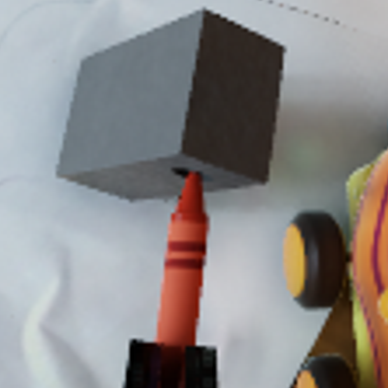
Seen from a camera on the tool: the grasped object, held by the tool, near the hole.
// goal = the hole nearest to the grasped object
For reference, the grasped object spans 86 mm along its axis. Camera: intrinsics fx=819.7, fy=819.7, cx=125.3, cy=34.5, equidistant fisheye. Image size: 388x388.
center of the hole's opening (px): (193, 175)
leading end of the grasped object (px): (194, 172)
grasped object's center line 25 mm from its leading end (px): (183, 277)
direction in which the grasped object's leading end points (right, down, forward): [0.12, -0.93, 0.35]
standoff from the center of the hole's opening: 1 mm
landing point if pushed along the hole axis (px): (195, 167)
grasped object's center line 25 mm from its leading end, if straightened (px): (176, 276)
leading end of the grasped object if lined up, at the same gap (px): (192, 180)
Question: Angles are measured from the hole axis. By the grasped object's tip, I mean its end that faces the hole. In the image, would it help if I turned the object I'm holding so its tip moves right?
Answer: Yes
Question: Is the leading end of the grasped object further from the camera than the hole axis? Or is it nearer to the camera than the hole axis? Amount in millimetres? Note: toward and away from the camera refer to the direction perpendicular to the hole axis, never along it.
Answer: Can't tell exactly from this view: somewhere between 19 mm nearer and 3 mm nearer. A closer look or another angle would help.
